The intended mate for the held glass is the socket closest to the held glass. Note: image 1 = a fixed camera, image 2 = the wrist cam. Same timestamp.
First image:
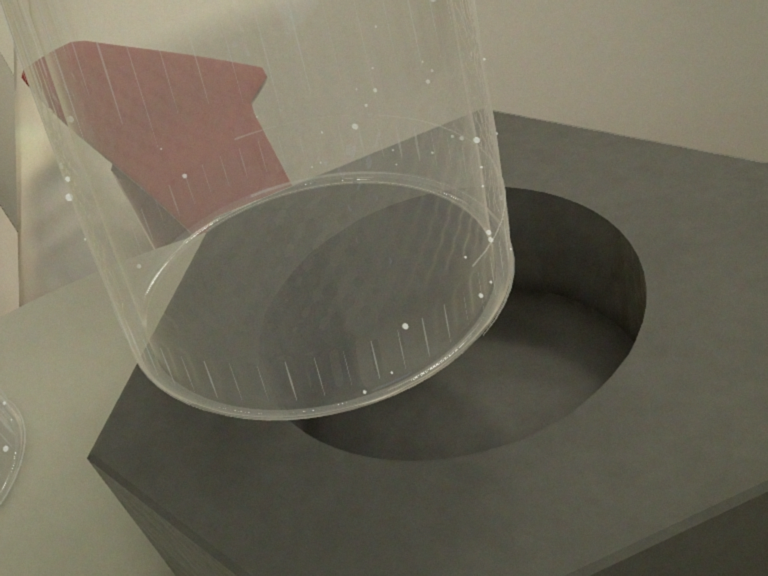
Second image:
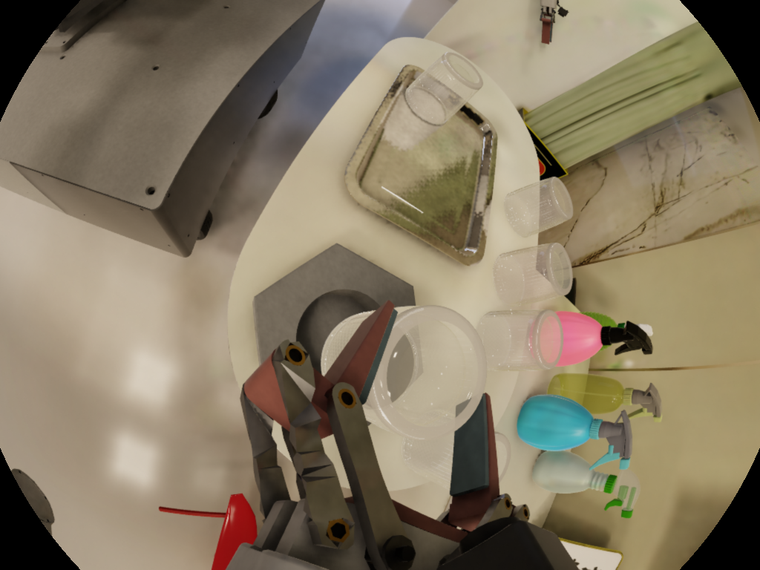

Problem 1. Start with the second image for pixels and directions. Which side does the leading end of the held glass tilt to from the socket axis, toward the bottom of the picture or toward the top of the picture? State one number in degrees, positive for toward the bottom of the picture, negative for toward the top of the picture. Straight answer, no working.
1
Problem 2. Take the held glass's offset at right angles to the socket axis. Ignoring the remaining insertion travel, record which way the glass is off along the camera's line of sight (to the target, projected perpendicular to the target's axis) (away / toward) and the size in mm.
Away, 19.3 mm
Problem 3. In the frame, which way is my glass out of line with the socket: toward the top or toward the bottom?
bottom
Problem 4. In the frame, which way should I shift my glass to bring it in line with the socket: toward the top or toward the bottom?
top
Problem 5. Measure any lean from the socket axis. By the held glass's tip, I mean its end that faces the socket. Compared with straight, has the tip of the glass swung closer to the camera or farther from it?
farther
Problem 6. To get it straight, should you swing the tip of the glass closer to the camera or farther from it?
closer
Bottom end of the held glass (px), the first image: (319, 279)
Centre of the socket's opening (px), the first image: (442, 302)
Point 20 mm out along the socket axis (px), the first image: (422, 228)
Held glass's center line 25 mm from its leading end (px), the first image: (293, 178)
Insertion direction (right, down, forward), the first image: [0.25, 0.74, 0.63]
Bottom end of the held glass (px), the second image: (371, 363)
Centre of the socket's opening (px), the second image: (347, 340)
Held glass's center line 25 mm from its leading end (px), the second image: (384, 366)
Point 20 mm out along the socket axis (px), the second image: (356, 341)
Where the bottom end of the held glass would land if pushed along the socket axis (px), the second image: (366, 362)
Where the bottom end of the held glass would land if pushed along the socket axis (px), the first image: (334, 315)
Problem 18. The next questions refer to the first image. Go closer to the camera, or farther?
Closer.
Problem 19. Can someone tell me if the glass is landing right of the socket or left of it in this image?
It's landing left of it.
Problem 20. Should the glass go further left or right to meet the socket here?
right
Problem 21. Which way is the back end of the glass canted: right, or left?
It's canted right.
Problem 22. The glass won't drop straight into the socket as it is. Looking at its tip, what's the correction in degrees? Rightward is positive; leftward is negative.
+6°
